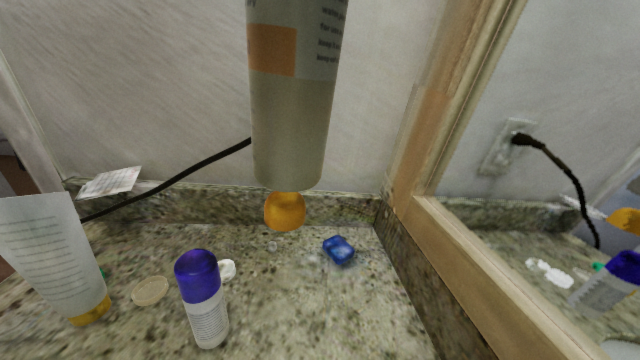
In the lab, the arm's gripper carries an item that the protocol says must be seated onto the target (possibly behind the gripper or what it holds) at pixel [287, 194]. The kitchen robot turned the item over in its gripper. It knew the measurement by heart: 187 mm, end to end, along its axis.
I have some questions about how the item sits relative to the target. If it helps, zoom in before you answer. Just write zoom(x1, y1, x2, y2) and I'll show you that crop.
zoom(210, 90, 380, 260)
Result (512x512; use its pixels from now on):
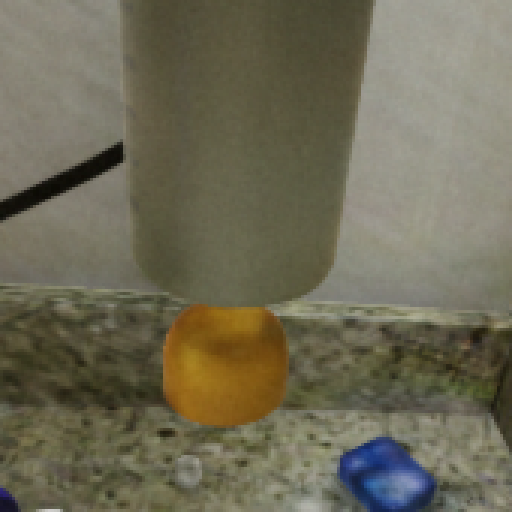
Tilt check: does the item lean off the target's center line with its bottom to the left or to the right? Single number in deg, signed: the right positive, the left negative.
0.6
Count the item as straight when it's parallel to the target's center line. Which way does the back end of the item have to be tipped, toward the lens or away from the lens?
Away from the lens
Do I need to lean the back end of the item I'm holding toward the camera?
No.
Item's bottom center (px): [235, 255]
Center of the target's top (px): [233, 315]
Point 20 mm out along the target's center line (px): [238, 251]
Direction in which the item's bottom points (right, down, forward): [-0.13, 0.85, 0.51]
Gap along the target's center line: 19 mm
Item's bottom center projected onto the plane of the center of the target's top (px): [231, 315]
